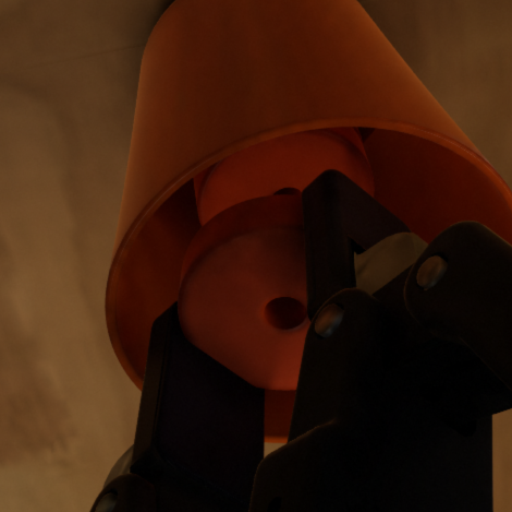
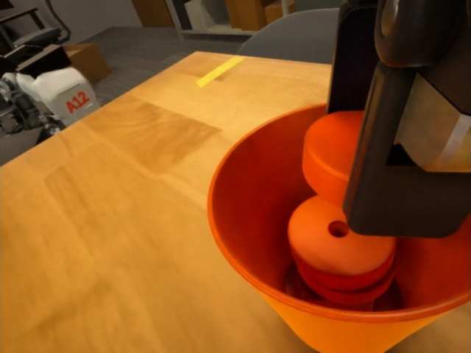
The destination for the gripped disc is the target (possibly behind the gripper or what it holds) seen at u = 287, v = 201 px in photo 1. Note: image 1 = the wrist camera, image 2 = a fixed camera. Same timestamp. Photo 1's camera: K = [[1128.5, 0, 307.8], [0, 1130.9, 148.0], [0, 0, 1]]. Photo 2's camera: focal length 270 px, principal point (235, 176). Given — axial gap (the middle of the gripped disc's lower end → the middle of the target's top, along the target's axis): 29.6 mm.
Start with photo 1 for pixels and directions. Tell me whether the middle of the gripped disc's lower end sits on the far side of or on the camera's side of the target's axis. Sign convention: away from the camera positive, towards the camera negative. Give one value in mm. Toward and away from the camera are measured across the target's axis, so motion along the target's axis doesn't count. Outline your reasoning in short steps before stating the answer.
Photo 1: leading end at (284, 277), target at (287, 201)
Photo 2: leading end at (369, 170), target at (338, 228)
Let g be the gap along the axis, d the offset away from photo 1's camera, and s the offset to the right in photo 1
s ≈ -3.9 mm
In photo 1 it looks 13.0 mm out along the axis: 0.63 g + 0.78 d + 0.01 s = 13.0
In photo 2 it looks 8.2 mm across the axis (right is positive): -0.88 d - 0.47 s = 8.2
Solving: g = 29.7 mm, d = -7.2 mm
=> -7.2
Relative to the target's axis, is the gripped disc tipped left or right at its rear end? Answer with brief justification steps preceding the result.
Leading end at (284, 277)
10 mm back along its center line: (284, 313)
If it were straight, that would be at (293, 315)
The difference has a component of 8.4 px left
At about 5.82 px/mm, that's 8.4 / 5.82 = 1.4 mm
Its rear end leans asin(1.4 / 10) = 8° that way, so its leading end points right
=> Left
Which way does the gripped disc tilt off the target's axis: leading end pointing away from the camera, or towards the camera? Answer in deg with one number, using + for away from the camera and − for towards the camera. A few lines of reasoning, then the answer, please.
If it were straight, the gripped disc would be seen about 43° from end-on
It's seen about 38° from end-on
Its rear end leans 43 - 38 = 5° towards the camera, so its leading end points away from the camera
=> 5
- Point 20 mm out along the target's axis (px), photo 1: (304, 266)
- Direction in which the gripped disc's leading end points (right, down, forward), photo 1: [-0.01, -0.52, 0.85]
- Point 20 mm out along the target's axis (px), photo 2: (338, 192)
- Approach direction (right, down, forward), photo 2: [0.26, 0.70, 0.66]
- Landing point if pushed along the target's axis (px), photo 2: (363, 230)
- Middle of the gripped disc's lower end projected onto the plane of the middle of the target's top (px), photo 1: (262, 179)
